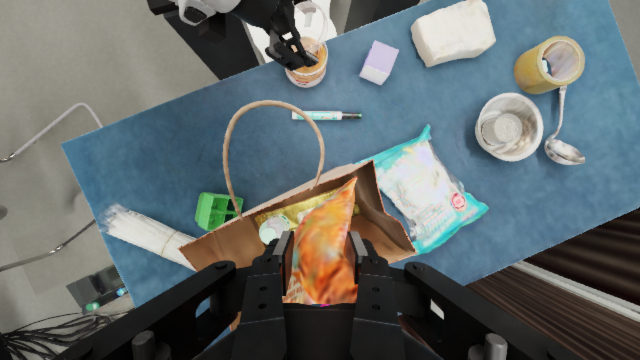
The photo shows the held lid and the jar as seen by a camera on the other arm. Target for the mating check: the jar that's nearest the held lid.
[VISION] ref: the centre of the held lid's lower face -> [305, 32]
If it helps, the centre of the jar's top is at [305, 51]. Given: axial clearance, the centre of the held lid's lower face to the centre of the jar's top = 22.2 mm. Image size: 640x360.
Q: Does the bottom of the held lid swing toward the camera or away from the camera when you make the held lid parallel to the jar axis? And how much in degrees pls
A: Toward, 1 degree
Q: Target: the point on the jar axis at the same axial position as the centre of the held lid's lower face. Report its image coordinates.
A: [305, 44]
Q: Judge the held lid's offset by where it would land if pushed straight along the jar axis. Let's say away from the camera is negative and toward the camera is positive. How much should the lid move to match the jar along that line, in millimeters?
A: +20.6 mm
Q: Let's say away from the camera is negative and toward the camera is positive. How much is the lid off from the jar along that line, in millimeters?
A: -20.6 mm
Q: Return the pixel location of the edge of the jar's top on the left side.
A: [282, 51]
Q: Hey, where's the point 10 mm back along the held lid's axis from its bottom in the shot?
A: [302, 29]
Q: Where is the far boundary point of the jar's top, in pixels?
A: [305, 29]
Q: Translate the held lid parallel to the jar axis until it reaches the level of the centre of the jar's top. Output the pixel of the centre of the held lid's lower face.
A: [305, 40]
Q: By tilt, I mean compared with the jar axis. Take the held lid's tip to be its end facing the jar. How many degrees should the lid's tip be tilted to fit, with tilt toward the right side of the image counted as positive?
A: -27°
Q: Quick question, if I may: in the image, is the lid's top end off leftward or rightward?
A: It is off 27° leftward.
